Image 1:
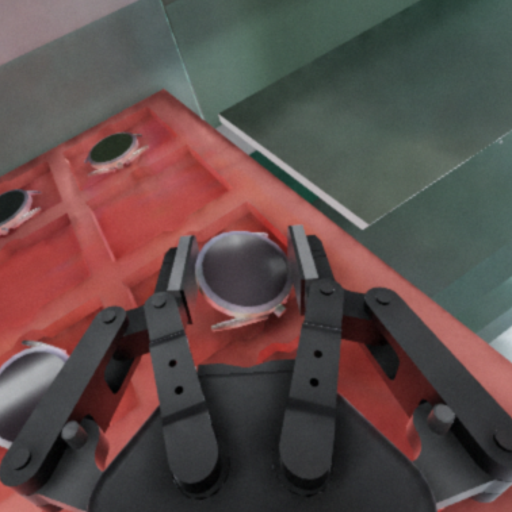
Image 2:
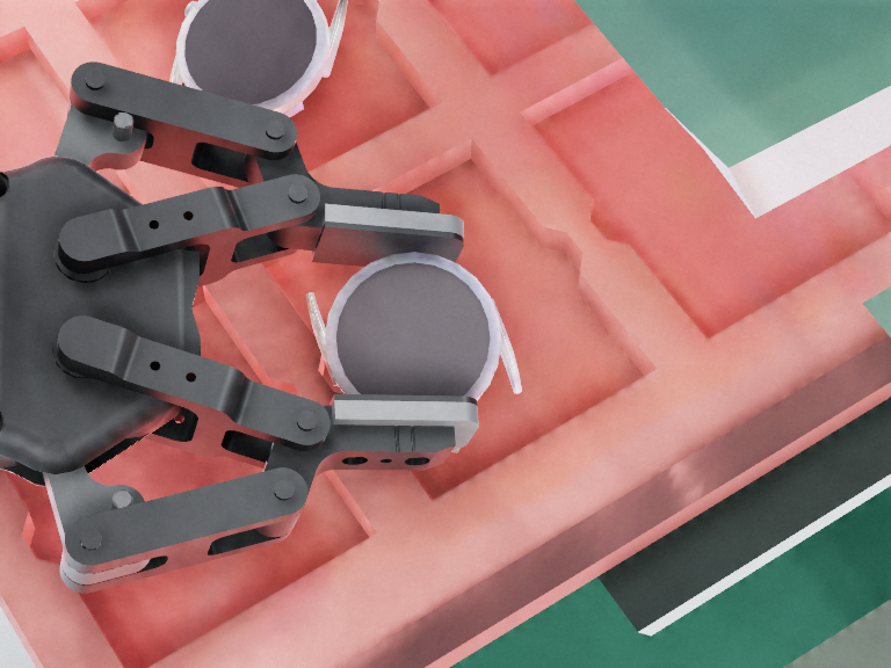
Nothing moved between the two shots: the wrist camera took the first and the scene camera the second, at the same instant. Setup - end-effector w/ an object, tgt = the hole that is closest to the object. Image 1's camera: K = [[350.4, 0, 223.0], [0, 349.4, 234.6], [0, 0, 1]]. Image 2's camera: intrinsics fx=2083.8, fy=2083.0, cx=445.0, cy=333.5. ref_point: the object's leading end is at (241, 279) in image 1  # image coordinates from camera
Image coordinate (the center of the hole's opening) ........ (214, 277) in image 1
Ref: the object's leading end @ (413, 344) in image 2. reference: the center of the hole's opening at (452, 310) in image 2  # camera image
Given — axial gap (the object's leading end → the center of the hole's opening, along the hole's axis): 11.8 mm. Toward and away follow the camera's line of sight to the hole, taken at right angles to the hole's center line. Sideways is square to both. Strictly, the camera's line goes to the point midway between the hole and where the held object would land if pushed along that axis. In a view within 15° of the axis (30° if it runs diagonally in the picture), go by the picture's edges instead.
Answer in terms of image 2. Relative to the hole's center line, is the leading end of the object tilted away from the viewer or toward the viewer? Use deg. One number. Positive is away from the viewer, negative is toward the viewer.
20.6
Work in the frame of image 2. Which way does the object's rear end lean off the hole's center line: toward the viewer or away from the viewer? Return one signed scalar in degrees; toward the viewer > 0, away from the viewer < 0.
20.6
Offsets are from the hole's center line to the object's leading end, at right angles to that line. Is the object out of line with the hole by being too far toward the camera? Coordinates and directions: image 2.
Yes
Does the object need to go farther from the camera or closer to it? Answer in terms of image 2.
Farther from the camera, by 17.7 mm.
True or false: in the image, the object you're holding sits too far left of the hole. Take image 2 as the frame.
True
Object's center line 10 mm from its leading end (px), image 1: (244, 268)
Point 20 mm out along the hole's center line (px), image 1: (204, 256)
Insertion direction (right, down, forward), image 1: [0.25, 0.62, 0.74]
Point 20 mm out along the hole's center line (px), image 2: (453, 271)
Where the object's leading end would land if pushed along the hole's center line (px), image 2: (414, 366)
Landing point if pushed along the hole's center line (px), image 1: (246, 291)
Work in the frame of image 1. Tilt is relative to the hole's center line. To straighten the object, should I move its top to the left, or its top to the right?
Top to the left
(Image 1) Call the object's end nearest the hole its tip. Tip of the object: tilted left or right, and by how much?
Left by 18.7°
